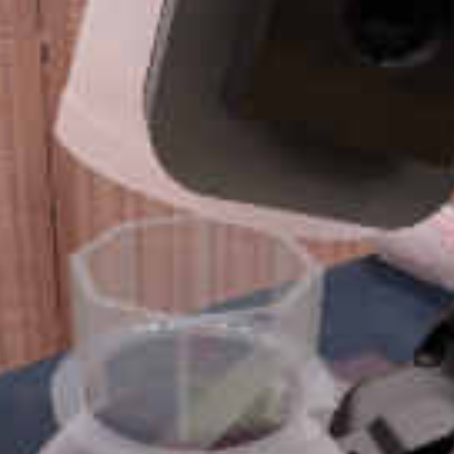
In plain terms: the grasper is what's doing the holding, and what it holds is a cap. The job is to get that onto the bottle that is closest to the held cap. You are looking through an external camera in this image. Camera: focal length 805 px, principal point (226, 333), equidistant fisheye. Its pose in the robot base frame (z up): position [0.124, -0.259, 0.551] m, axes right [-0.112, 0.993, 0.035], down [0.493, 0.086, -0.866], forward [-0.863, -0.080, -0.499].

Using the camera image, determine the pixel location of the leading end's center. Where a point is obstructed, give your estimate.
(224, 165)
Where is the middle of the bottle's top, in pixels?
(195, 260)
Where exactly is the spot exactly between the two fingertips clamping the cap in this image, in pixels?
(257, 53)
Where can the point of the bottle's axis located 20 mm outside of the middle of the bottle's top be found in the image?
(199, 68)
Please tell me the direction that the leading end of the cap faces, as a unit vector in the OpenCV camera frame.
[-0.28, 0.85, 0.44]
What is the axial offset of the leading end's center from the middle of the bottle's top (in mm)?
11.6
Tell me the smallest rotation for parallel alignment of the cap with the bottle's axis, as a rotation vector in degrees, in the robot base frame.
[14, 4, 0]
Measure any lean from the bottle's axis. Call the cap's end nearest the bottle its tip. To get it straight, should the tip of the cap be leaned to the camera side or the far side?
Lean it 2° to the far side.
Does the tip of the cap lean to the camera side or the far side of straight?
It leans to the camera side, by 2°.
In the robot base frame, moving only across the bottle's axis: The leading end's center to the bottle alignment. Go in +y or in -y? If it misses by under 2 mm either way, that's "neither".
-y
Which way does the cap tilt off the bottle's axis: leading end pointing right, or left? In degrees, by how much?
14° left
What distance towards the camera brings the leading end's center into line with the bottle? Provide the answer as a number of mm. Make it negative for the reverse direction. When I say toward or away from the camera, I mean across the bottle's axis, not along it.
-3.7
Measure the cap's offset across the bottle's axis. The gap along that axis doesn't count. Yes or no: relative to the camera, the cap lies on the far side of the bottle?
No
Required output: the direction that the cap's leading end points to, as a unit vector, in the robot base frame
[0.07, -0.24, -0.97]
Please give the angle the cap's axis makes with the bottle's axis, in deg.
14
